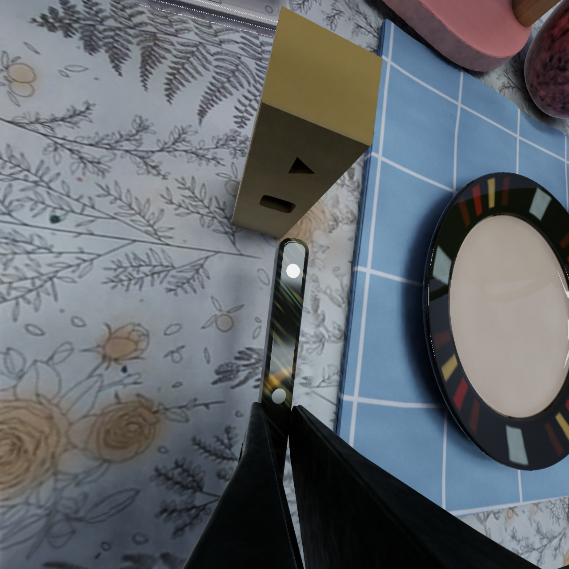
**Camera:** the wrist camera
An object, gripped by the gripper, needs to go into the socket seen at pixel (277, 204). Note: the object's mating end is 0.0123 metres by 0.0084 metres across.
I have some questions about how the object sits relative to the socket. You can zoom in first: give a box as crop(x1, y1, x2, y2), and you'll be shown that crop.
crop(210, 170, 440, 400)
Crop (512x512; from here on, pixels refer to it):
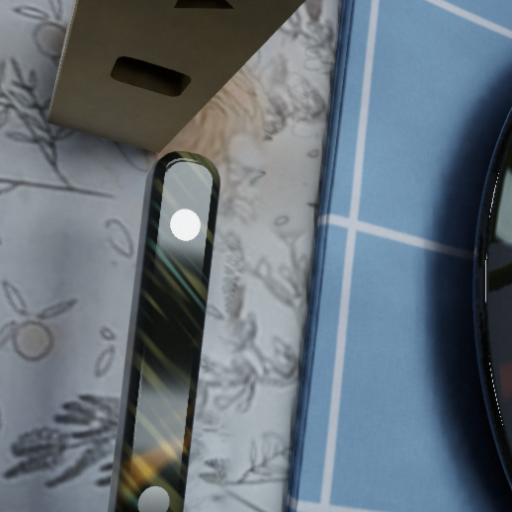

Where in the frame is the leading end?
[185, 155]

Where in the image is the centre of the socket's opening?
[150, 77]

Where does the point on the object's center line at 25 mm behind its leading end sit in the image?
[169, 294]

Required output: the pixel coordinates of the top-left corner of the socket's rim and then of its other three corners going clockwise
[119, 53], [194, 76], [177, 98], [108, 78]

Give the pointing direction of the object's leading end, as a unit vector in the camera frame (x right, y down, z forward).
[0.11, -0.99, 0.09]

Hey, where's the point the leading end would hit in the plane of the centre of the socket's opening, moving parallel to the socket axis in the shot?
[200, 69]

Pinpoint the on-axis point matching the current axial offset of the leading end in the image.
[135, 158]

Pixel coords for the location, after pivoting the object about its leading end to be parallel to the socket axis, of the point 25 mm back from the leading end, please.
[162, 292]

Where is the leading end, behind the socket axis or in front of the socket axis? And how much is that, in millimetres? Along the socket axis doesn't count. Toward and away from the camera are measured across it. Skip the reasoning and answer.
6.9 mm in front

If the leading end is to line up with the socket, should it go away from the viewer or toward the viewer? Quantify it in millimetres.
6.9 mm away

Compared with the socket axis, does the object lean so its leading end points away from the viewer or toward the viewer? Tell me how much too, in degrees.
4.4 degrees toward
